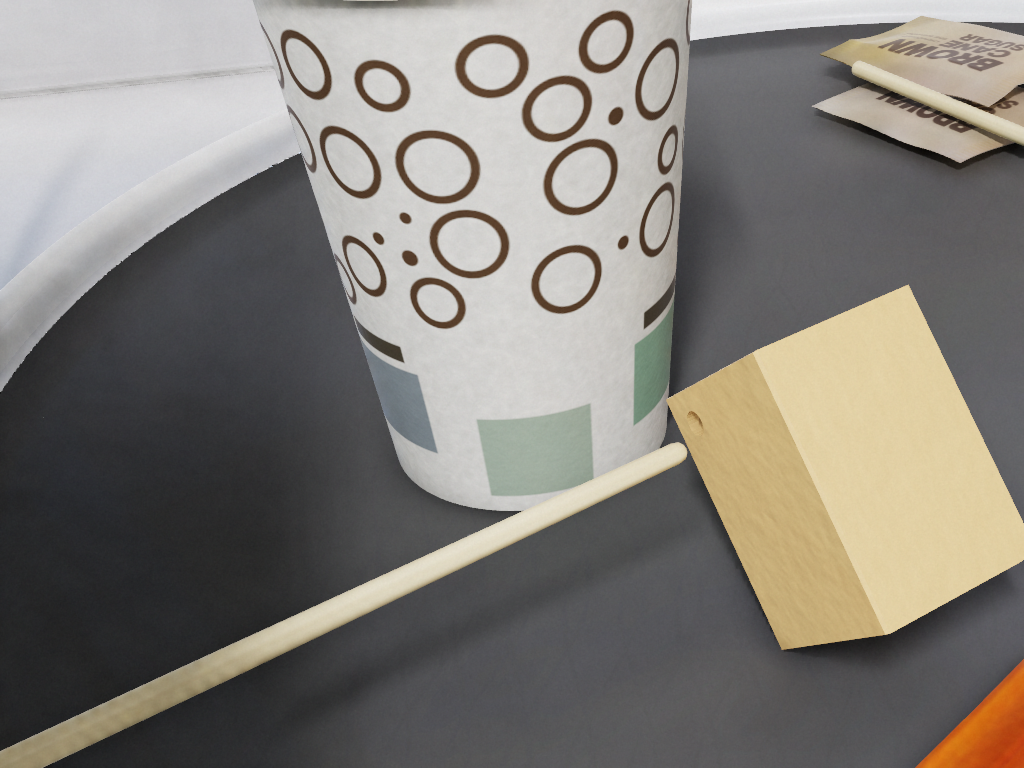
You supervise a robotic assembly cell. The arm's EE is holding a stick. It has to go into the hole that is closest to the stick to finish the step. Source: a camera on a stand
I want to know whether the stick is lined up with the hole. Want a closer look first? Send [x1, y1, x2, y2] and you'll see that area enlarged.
[550, 360, 770, 580]
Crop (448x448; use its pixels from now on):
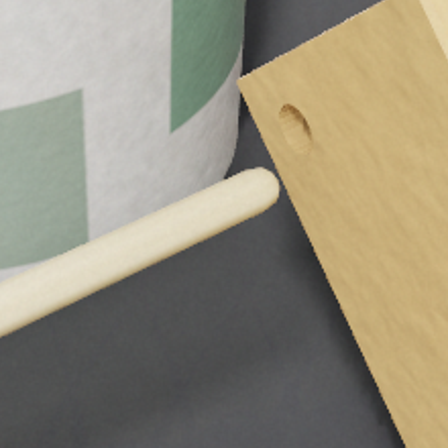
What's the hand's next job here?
Shift the stick 3.2 mm up in the image and 2.4 mm away from the camera. Then push it straight in.
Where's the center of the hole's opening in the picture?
[296, 130]
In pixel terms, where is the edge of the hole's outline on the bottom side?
[307, 155]
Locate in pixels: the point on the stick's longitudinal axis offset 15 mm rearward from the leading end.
[122, 252]
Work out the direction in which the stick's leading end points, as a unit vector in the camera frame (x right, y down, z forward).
[0.86, -0.37, 0.36]
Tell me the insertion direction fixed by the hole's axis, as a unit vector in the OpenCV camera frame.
[0.85, -0.35, 0.39]
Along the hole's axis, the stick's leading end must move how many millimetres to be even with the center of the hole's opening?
5.4 mm
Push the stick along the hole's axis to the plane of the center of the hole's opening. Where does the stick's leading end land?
[324, 158]
